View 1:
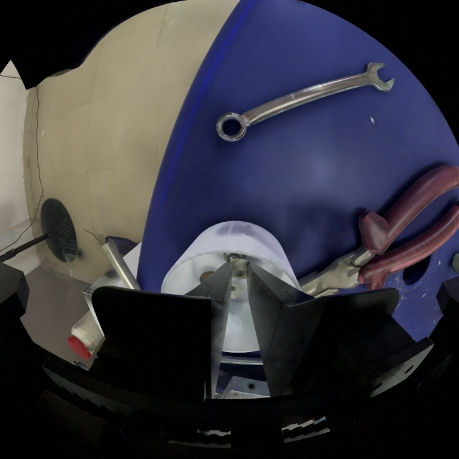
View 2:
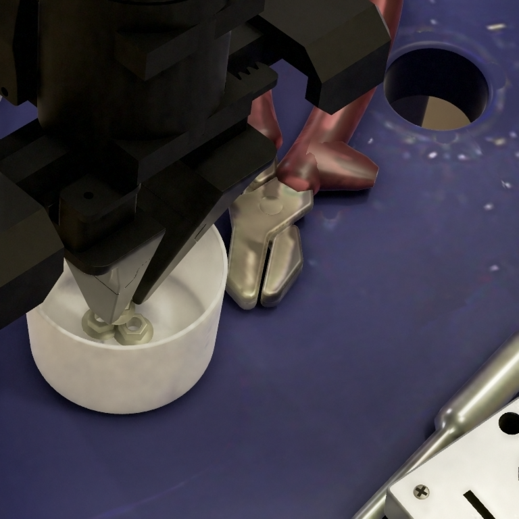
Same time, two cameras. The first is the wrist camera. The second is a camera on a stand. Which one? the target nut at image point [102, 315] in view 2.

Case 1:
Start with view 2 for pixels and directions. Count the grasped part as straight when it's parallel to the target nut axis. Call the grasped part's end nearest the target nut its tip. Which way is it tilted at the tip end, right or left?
left
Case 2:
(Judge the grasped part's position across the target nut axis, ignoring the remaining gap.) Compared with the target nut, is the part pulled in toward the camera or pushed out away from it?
Pushed out
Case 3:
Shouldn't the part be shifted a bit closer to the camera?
Yes
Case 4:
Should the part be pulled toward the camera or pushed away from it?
pulled
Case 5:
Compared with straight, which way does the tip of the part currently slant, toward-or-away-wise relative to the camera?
Away from the camera
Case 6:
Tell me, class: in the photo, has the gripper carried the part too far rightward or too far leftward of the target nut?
It has carried it too far rightward.
